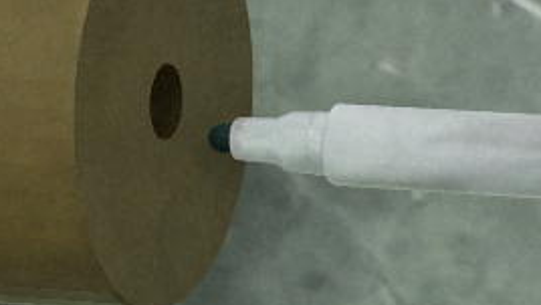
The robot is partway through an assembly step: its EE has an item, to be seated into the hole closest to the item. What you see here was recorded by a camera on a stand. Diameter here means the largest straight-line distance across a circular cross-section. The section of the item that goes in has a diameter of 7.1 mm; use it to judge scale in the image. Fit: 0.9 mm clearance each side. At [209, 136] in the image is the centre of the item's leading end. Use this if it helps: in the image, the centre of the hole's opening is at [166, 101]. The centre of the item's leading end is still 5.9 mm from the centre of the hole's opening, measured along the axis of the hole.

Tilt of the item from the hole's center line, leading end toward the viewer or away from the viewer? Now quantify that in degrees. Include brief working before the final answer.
Leading end at [209, 136]
30 mm back along its center line: [454, 151]
If it were straight, that would be at [452, 150]
The difference has a component of 2.8 px away from the viewer
At about 3.39 px/mm, that's 2.8 / 3.39 = 0.8 mm
Its rear end leans asin(0.8 / 30) = 2° that way, so its leading end points toward the viewer
Answer: 2° toward
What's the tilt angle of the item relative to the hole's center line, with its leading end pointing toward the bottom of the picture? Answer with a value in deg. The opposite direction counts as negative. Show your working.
Leading end at [209, 136]
30 mm back along its center line: [454, 151]
If it were straight, that would be at [452, 150]
The difference has a component of 0.5 px toward the bottom of the picture
At about 8.95 px/mm, that's 0.5 / 8.95 = 0.1 mm
Its rear end leans asin(0.1 / 30) = 0° that way
Answer: 0
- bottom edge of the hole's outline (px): [164, 140]
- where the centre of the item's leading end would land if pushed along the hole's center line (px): [162, 134]
